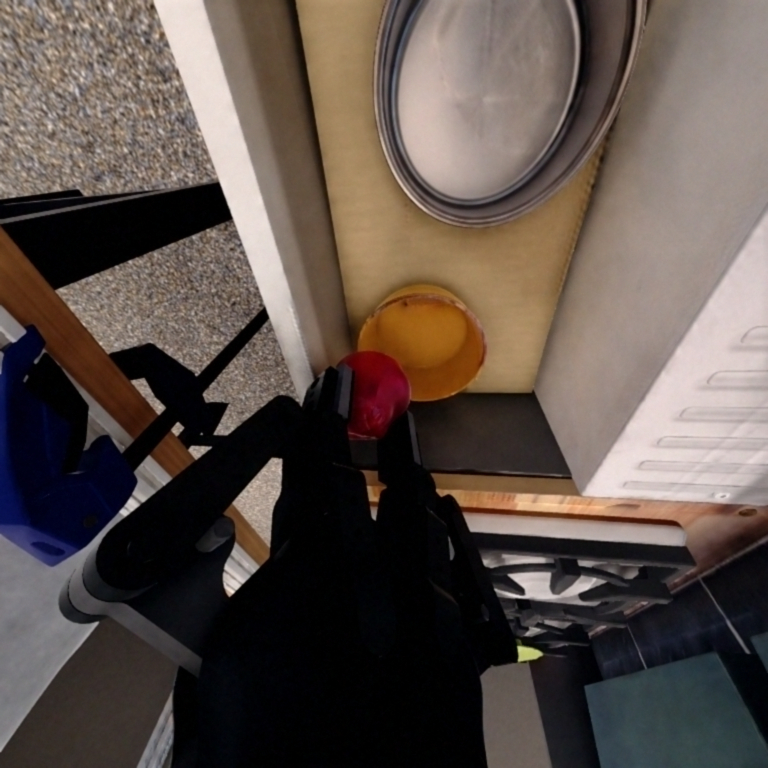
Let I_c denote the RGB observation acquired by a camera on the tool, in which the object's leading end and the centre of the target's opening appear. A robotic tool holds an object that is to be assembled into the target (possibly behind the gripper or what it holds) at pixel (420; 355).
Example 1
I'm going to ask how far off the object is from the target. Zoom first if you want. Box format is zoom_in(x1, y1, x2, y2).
zoom_in(160, 150, 560, 550)
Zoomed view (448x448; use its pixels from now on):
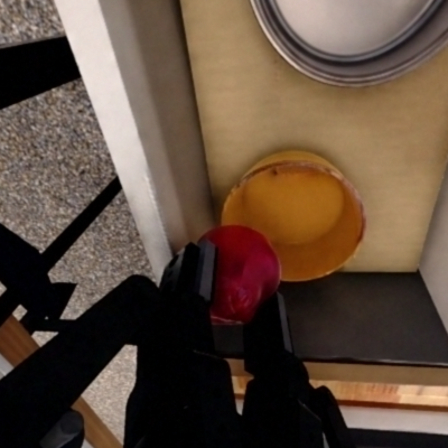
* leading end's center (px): [235, 259]
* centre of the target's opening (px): [291, 230]
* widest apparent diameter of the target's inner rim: 138 px
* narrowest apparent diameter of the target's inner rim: 114 px
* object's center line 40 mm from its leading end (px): [221, 312]
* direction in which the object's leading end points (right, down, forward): [0.11, -0.57, 0.82]
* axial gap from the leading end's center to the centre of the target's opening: 27.0 mm
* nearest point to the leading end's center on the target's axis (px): [291, 259]
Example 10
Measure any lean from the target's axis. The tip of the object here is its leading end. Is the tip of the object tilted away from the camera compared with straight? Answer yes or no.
yes
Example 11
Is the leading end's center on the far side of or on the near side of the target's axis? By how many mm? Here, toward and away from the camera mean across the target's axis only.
far side, 4.2 mm
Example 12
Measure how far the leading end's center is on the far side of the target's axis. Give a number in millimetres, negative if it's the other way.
4.2
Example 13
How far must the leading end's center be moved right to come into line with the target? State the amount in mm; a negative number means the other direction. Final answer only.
28.8
